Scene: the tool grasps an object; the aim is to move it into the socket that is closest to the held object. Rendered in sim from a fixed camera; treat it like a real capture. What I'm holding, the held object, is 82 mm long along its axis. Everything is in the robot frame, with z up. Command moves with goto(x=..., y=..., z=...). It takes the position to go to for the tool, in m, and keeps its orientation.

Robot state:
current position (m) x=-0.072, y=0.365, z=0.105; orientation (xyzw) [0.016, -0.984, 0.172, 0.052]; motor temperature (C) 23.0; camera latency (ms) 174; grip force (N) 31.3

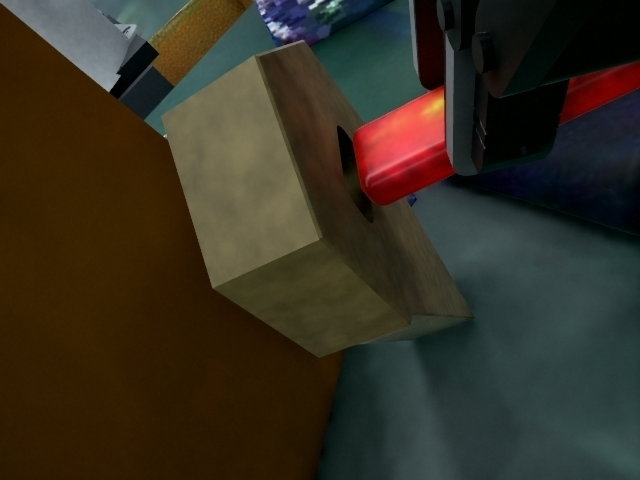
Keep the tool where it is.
goto(x=-0.072, y=0.365, z=0.105)
